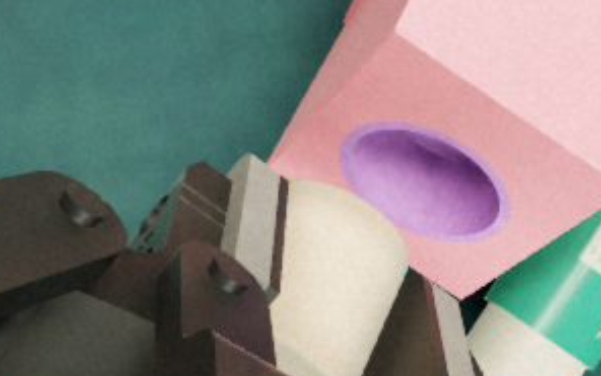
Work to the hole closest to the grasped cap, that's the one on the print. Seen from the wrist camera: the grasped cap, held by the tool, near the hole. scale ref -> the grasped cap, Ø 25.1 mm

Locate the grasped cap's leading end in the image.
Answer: [329, 236]

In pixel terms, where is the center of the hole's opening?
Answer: [423, 184]

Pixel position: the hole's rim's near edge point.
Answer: [445, 142]

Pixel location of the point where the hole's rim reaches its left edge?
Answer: [351, 149]

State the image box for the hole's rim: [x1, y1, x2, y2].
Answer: [349, 129, 499, 235]

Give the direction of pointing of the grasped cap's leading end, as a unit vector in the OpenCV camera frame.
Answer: [0.36, -0.69, 0.63]

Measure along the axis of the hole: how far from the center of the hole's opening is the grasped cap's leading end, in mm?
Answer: 19 mm

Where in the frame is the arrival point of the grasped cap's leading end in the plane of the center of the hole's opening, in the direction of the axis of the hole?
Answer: [377, 142]

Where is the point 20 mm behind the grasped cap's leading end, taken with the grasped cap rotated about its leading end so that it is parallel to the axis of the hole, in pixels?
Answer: [273, 346]

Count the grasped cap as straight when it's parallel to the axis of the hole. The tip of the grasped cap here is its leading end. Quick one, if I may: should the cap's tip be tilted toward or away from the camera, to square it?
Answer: Toward

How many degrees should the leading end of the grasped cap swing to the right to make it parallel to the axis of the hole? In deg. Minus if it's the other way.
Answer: 1

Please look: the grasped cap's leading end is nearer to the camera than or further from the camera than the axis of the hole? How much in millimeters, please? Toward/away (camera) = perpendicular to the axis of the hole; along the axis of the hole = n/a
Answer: nearer, 5 mm

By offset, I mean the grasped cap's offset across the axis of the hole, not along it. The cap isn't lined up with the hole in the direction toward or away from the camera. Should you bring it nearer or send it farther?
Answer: Farther

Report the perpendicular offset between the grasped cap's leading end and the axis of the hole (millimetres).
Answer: 11 mm
